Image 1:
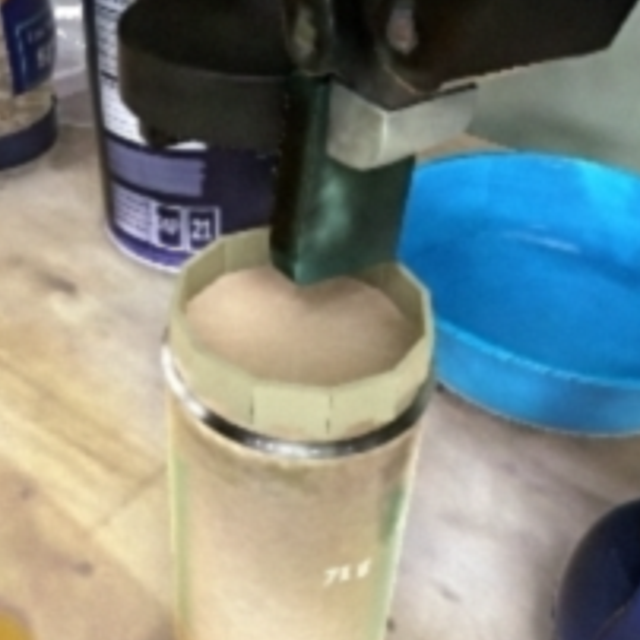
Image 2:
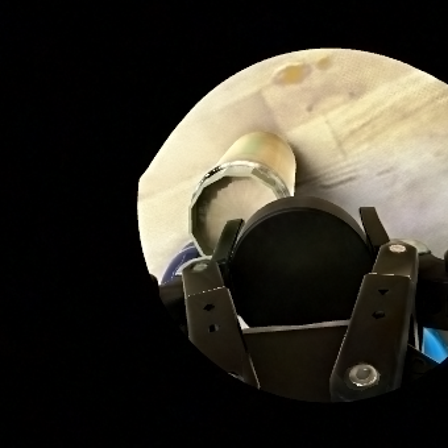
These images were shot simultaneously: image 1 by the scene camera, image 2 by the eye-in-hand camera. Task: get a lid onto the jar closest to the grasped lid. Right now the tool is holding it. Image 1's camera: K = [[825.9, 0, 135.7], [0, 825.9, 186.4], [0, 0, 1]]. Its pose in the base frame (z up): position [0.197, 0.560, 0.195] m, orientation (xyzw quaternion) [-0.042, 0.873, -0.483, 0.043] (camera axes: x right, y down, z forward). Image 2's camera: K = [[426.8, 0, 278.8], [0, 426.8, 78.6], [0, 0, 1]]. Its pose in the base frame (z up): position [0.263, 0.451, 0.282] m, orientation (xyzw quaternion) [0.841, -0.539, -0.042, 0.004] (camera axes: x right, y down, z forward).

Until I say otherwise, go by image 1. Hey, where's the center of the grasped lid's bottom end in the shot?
(255, 86)
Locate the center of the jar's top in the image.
(299, 298)
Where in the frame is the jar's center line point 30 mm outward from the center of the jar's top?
(313, 144)
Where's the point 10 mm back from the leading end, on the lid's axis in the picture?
(257, 34)
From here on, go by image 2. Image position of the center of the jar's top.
(237, 221)
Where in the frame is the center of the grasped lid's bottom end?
(302, 262)
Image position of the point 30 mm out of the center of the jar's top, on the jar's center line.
(223, 253)
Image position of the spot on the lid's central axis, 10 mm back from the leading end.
(301, 276)
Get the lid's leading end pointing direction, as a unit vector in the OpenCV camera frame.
[0.07, -0.06, 1.00]
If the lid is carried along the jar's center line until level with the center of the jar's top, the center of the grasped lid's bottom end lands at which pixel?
(303, 232)
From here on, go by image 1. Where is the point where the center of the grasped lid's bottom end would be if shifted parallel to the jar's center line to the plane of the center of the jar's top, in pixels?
(249, 208)
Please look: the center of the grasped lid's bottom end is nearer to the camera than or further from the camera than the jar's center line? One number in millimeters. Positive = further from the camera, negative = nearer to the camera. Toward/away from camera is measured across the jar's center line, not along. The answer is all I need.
27
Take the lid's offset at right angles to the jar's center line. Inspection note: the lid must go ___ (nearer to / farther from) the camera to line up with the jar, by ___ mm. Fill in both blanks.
Nearer to, 27 mm
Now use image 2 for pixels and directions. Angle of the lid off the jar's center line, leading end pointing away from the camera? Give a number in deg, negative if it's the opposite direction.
-0.4
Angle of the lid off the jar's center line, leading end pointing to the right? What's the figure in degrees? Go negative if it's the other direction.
0.0
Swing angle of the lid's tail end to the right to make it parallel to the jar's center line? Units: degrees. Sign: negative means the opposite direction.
0.0
